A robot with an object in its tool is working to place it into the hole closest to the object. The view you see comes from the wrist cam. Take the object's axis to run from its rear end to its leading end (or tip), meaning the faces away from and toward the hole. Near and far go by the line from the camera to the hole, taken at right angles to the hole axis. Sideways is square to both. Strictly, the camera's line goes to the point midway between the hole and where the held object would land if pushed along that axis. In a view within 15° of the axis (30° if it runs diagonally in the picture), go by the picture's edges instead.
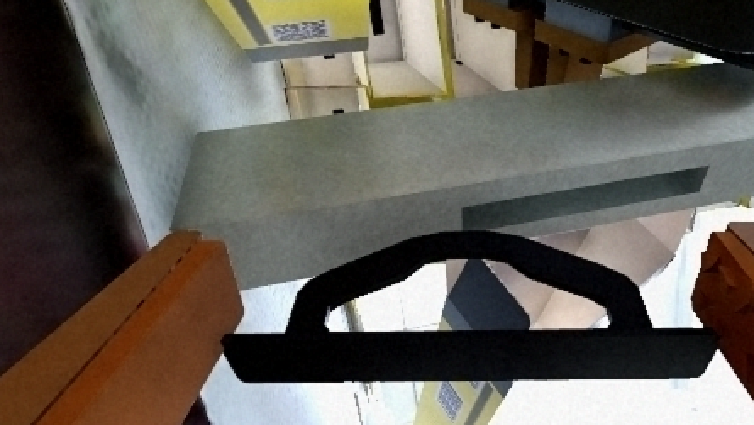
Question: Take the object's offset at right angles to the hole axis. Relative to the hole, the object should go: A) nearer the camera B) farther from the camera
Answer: B

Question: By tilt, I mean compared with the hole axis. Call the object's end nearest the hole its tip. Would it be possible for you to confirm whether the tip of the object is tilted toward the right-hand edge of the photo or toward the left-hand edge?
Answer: It is tilted toward the right-hand edge.

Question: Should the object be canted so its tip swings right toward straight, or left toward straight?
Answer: Left

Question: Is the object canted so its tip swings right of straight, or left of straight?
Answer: Right

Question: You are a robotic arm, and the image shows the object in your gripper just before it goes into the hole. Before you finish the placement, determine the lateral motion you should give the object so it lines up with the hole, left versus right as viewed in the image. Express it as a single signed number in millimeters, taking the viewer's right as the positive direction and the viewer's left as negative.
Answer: +23 mm

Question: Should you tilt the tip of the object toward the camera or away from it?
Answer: toward

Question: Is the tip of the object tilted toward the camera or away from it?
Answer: away

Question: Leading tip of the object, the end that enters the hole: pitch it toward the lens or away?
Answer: Toward the lens
